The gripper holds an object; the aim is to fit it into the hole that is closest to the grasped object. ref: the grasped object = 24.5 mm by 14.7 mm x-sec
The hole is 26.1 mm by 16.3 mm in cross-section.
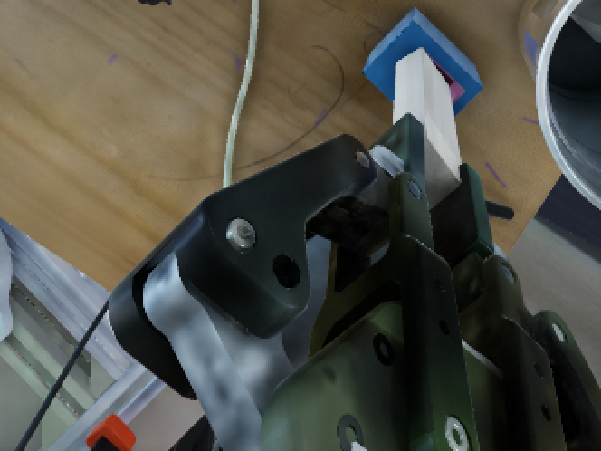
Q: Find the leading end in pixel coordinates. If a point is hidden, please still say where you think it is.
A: (422, 74)

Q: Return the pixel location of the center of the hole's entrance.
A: (431, 83)

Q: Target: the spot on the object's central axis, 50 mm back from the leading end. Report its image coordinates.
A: (426, 133)

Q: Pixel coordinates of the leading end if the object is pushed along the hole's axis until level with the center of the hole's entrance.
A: (422, 72)

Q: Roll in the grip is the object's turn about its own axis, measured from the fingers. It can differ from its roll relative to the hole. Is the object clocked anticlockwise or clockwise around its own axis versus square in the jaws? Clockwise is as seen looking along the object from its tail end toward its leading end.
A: Clockwise

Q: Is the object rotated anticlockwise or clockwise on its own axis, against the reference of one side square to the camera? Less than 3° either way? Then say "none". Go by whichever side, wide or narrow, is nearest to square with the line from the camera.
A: Anticlockwise

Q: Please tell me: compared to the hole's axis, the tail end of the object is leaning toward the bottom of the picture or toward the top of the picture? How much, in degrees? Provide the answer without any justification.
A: Down, 12°

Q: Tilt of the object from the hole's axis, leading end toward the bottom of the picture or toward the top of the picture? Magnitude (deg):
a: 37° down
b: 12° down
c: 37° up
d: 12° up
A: d

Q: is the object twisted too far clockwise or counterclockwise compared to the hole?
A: clockwise

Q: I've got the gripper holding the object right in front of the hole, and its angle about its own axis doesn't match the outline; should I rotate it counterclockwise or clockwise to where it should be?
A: Rotate it 13° counterclockwise.

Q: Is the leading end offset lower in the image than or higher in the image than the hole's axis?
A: Higher
